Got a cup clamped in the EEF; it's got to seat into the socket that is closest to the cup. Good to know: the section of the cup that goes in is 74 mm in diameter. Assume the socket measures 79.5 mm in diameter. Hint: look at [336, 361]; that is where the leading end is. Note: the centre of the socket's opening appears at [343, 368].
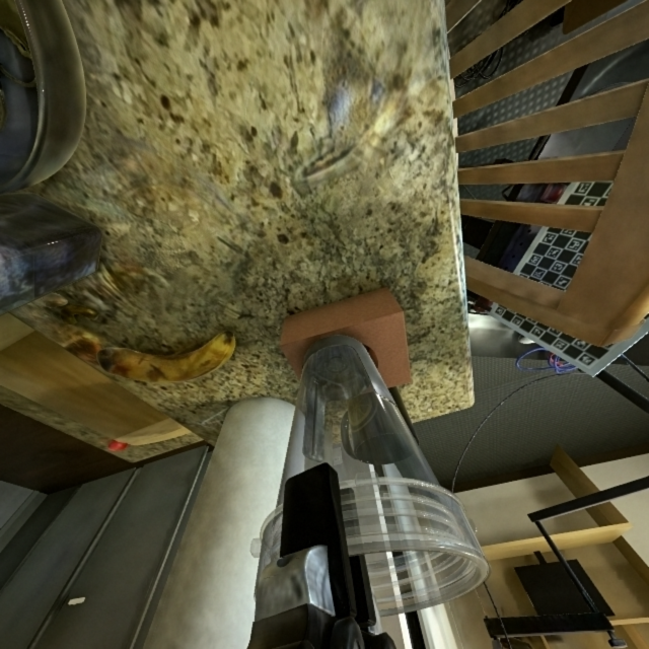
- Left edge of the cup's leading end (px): [305, 365]
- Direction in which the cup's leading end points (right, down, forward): [-0.05, -0.48, 0.88]
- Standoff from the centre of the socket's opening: 6 mm
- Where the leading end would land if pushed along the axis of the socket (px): [335, 357]
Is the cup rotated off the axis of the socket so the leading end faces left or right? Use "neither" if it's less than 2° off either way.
neither
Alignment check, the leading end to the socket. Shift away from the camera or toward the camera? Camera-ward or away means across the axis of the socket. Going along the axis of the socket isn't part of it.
Away
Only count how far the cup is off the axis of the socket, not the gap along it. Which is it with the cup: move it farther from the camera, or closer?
Move it farther from the camera, 19 mm.
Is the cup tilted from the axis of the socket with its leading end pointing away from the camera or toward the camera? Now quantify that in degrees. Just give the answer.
Away, 6°
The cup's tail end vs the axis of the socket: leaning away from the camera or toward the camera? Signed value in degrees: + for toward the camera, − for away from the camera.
+6
